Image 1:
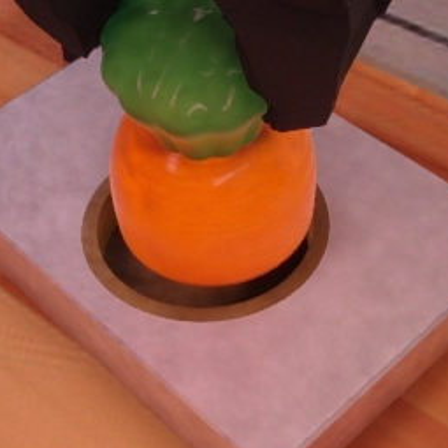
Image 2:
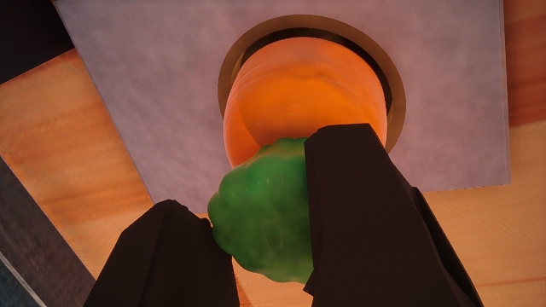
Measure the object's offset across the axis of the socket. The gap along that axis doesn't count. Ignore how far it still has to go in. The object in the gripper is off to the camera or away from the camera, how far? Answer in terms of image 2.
To the camera, 2 mm.
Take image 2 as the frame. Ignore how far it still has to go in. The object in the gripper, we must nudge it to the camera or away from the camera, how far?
Away from the camera, 2 mm.
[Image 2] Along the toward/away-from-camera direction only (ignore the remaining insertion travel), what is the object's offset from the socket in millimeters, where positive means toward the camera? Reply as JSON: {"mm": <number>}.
{"mm": 2}
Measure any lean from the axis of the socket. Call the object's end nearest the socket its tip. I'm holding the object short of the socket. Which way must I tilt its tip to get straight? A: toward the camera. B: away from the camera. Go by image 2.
B
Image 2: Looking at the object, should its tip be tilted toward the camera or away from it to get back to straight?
away
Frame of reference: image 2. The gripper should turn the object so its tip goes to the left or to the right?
So the tip goes to the right.
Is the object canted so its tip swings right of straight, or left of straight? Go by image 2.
Left
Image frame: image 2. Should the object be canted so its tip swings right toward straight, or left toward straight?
Right
